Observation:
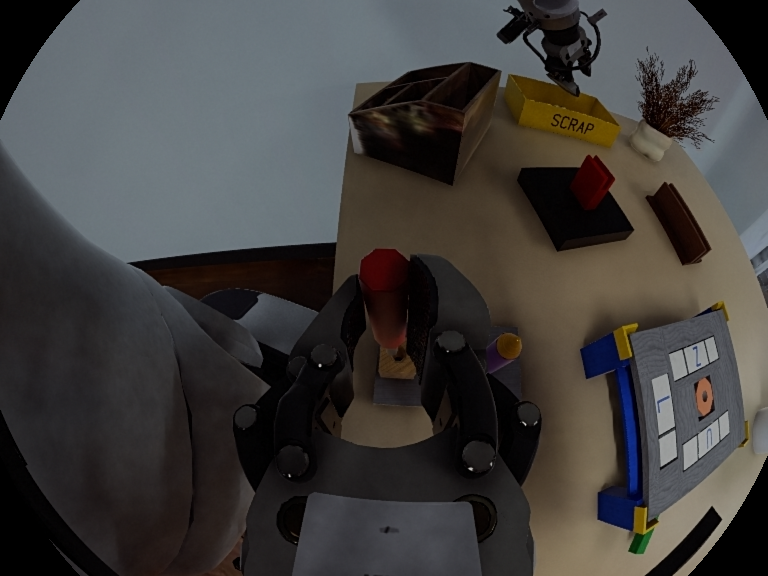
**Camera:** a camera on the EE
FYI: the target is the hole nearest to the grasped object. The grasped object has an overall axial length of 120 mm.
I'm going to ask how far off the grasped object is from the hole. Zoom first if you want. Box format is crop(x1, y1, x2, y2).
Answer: crop(350, 300, 450, 400)
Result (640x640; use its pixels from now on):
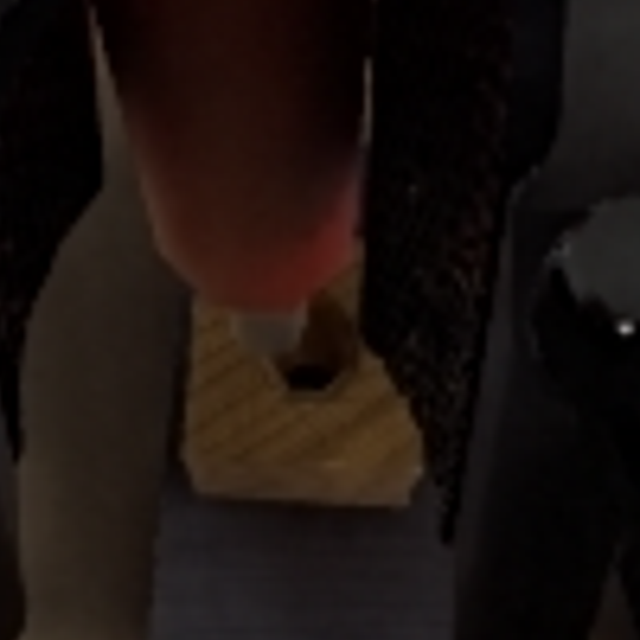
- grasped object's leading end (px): (267, 322)
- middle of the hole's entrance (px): (309, 347)
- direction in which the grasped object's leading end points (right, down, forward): [0.05, 0.44, 0.90]
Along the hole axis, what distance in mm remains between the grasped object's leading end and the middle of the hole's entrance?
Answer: Unclear from nearly end-on: roughly 12 to 36 mm. A side view would help.
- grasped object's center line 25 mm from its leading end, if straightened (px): (263, 264)
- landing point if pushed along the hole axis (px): (270, 365)
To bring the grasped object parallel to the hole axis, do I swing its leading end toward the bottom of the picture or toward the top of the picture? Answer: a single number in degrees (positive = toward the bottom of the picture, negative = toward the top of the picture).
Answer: 0.0
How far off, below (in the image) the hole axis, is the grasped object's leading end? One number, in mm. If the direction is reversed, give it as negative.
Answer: 2.3
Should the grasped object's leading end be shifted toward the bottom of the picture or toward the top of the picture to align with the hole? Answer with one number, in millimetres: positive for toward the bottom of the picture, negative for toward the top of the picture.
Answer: -2.3
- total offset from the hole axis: 5.5 mm
